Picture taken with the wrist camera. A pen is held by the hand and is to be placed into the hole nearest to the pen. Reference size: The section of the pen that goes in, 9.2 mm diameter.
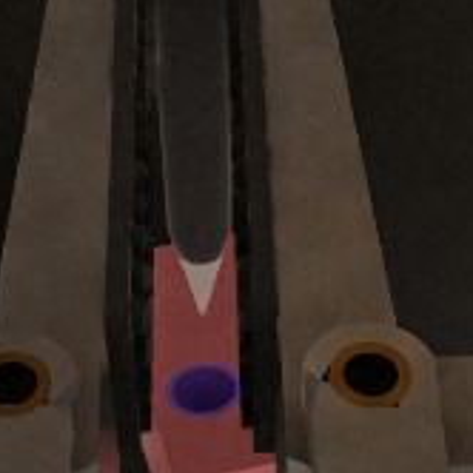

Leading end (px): x=202, y=312
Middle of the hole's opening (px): x=204, y=389
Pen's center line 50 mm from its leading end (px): x=193, y=62
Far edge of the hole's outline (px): x=201, y=368
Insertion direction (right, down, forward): [0.12, 0.80, 0.59]
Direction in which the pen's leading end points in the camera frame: [0.06, 0.68, 0.73]
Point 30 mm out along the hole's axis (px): x=186, y=239
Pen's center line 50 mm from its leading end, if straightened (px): x=168, y=21
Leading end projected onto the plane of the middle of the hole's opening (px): x=212, y=397

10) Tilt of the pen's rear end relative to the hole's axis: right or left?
Right

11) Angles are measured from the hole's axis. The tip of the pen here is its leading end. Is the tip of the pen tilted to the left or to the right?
The tip is tilted to the left.

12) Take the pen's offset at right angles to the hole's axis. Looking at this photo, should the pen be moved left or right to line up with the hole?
It should be moved left.

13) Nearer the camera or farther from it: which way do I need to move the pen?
Farther from it.

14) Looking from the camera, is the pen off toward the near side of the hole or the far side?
Near side

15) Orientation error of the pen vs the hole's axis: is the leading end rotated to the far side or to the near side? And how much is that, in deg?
Far side, 11°

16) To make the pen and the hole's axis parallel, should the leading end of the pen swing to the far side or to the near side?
Near side
